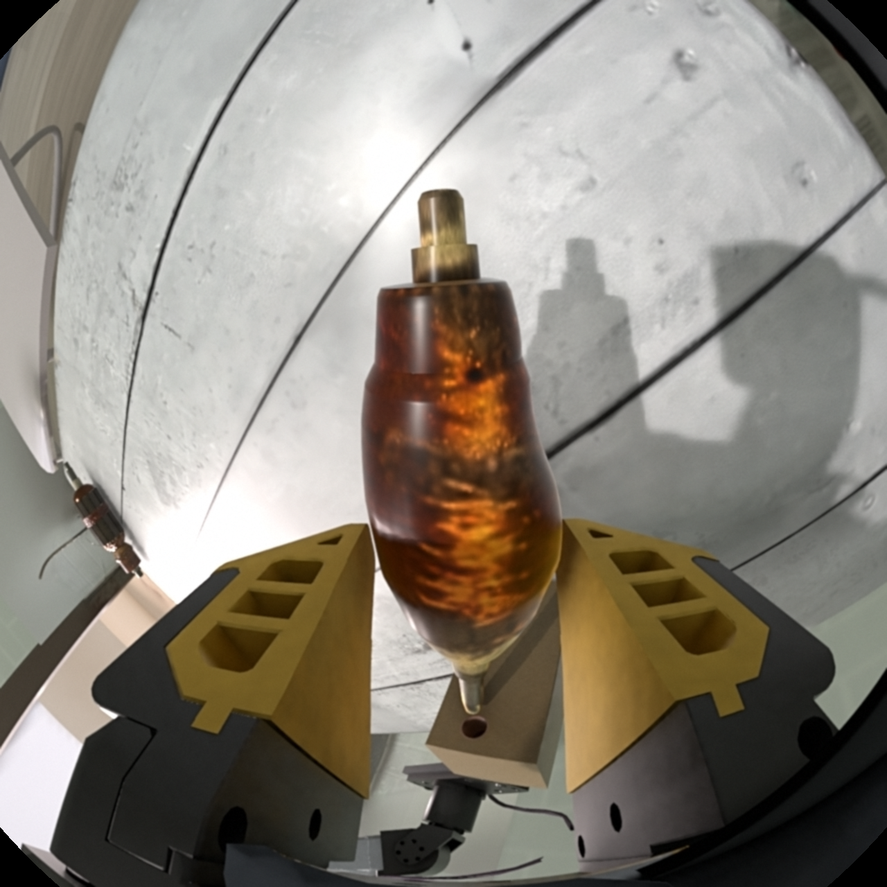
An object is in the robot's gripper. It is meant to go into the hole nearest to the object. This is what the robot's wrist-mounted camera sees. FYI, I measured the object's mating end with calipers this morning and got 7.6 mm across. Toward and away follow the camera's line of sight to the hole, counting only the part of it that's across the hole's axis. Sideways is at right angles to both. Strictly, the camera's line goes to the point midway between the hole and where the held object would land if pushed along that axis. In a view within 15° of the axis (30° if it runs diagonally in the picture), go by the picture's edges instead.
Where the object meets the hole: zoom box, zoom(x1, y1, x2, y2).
zoom(420, 650, 520, 750)
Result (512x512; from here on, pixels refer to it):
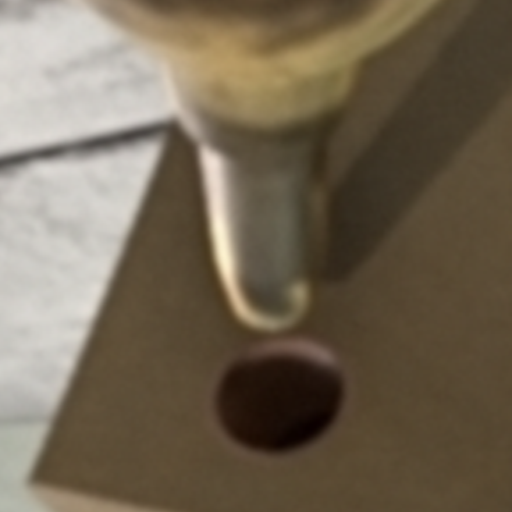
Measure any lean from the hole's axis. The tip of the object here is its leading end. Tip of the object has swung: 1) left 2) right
1
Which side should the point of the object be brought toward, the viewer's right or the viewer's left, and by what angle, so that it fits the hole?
The viewer's right, 11°
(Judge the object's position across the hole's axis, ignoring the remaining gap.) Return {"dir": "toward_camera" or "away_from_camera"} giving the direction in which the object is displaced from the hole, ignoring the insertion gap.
{"dir": "away_from_camera"}
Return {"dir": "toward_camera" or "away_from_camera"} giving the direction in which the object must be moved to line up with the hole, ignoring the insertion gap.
{"dir": "toward_camera"}
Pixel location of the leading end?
(274, 300)
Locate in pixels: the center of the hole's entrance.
(279, 396)
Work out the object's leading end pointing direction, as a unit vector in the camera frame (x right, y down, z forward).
[0.09, 0.90, 0.43]
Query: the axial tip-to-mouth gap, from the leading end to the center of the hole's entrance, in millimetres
1 mm
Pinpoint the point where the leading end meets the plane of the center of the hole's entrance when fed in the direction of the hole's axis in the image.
(278, 307)
